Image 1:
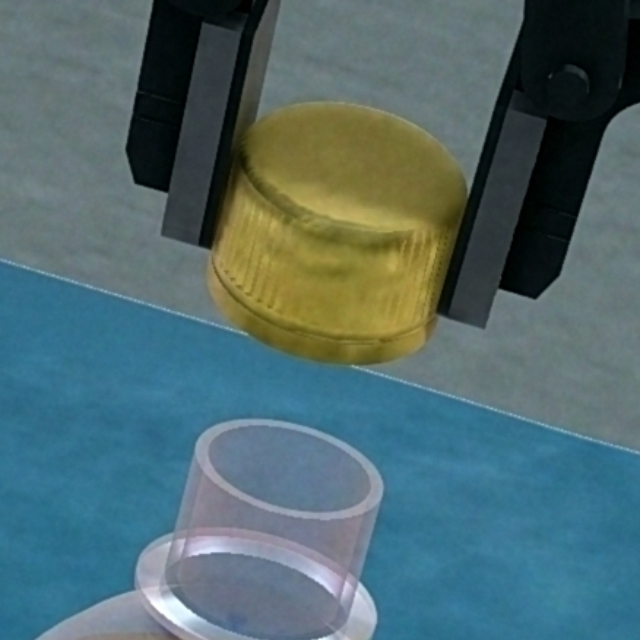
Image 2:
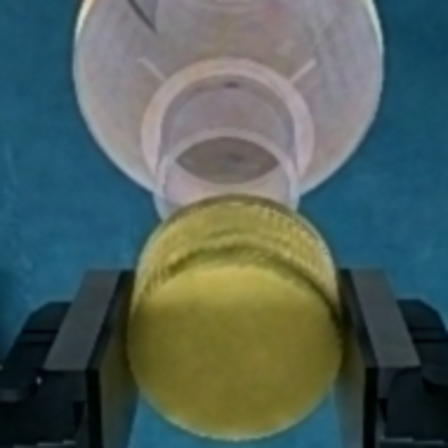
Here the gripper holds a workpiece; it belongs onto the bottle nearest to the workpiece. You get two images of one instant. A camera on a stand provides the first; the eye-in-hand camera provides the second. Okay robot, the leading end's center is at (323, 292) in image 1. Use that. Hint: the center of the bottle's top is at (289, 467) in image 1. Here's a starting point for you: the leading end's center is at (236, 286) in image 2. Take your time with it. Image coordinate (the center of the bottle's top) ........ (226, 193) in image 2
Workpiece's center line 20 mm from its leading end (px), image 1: (354, 166)
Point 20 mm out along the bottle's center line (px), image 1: (326, 335)
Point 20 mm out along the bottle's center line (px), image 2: (223, 258)
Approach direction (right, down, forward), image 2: [-0.03, -0.51, 0.86]
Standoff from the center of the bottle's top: 24.8 mm
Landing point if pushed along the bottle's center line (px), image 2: (238, 202)
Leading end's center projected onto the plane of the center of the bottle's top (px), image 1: (278, 456)
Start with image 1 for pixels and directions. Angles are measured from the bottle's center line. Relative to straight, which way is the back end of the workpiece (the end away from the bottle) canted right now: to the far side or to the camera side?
Camera side
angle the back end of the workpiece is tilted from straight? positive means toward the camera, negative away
+9°
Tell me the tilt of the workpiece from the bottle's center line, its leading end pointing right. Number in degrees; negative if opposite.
1
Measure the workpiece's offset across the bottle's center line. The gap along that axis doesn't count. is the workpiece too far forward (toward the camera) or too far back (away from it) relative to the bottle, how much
too far back, 2.0 mm
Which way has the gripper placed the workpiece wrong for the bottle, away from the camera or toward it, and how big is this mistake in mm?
Away from the camera, 2.0 mm.
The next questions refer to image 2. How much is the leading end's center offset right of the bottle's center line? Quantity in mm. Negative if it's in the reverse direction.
2.0
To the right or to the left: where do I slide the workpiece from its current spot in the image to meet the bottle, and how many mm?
To the left, 2.0 mm
